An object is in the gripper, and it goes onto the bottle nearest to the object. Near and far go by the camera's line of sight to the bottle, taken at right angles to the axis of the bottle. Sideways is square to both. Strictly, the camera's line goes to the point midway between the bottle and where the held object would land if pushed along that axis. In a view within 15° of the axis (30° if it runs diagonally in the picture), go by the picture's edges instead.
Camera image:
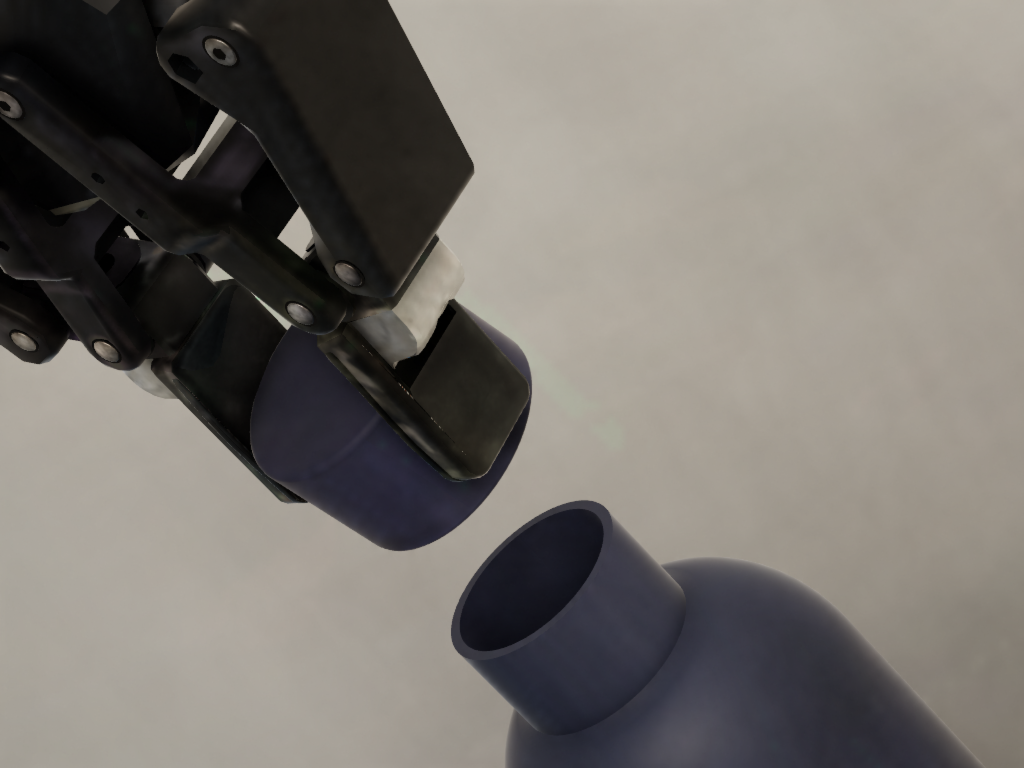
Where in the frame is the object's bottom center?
(447, 444)
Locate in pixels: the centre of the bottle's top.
(530, 579)
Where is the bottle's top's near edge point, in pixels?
(564, 614)
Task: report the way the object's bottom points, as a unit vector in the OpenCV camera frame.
[0.70, 0.48, 0.53]
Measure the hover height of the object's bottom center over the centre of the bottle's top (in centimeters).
3.04
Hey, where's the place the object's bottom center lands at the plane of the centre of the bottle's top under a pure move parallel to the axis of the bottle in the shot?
(556, 556)
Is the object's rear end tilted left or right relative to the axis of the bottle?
left
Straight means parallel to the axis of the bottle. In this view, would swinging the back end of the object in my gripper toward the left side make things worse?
Yes
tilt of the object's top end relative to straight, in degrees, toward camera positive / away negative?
+7.7°
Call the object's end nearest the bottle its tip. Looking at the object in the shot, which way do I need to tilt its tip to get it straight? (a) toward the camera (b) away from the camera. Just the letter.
a
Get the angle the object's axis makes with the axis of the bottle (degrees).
12.9
